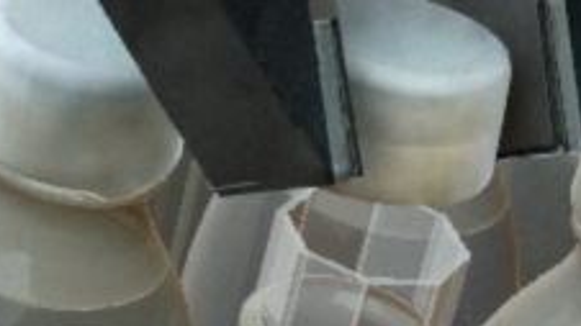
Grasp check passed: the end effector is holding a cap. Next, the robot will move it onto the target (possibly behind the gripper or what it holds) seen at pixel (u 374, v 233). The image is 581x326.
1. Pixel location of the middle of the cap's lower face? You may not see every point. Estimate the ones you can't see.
(374, 155)
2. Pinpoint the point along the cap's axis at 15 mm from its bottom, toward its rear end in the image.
(393, 53)
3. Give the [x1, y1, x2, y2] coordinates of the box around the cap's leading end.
[255, 106, 491, 207]
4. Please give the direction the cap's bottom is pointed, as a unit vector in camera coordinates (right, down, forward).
[-0.18, 0.88, 0.44]
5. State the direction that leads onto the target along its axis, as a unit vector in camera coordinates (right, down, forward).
[-0.23, 0.82, 0.52]
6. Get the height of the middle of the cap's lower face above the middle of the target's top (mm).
8.6 mm
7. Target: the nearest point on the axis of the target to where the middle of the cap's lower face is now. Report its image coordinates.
(389, 179)
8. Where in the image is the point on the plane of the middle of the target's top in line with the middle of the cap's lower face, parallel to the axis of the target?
(359, 209)
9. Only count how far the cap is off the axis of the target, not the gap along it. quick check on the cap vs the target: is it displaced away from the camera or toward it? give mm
away from the camera, 5.4 mm
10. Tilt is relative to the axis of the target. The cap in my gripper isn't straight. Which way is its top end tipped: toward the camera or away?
Away from the camera.
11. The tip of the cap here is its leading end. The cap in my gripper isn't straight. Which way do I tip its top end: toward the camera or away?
Toward the camera.
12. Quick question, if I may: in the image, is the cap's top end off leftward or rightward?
It is off 4° leftward.
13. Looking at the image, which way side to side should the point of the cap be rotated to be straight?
Left
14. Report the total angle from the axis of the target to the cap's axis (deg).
6°
